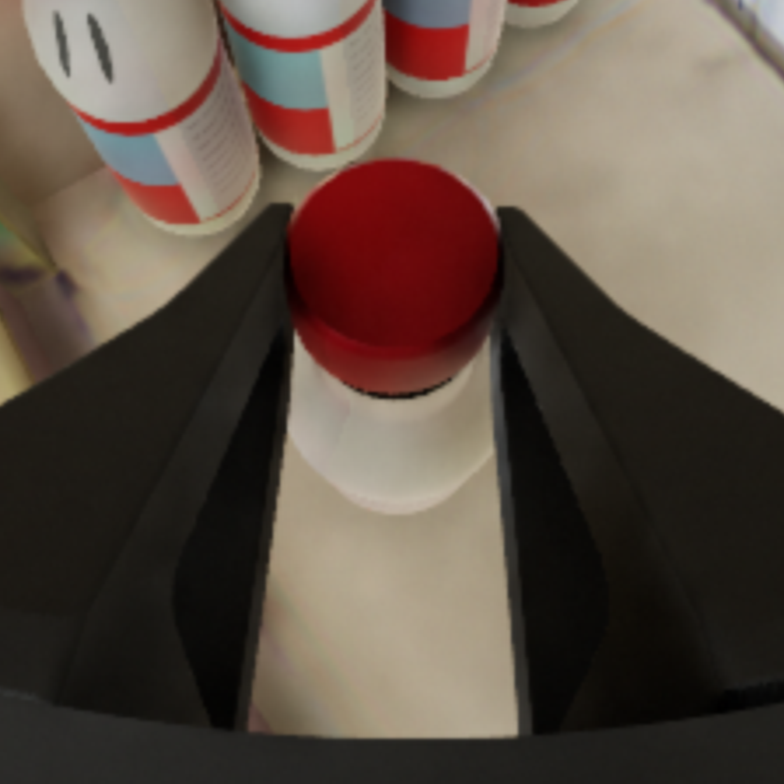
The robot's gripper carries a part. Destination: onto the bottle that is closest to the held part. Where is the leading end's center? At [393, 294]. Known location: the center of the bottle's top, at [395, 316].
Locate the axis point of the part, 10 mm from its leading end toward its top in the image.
[393, 264]

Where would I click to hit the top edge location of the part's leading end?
[391, 201]

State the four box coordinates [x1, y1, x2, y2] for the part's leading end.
[288, 202, 497, 394]

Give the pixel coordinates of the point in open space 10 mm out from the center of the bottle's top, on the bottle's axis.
[395, 295]

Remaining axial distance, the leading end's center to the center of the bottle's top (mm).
Unclear from nearly end-on: roughly 0 to 7 mm. A look from the side would settle it.

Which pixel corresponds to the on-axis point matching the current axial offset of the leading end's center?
[395, 311]

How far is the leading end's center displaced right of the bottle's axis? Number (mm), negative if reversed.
-0.3

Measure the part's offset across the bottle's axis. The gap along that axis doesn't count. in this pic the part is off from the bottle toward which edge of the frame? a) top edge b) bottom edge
a

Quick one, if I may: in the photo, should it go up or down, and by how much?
Down, 2.1 mm

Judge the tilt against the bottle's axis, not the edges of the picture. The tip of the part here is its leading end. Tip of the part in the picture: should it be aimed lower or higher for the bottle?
higher

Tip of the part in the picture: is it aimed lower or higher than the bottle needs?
lower
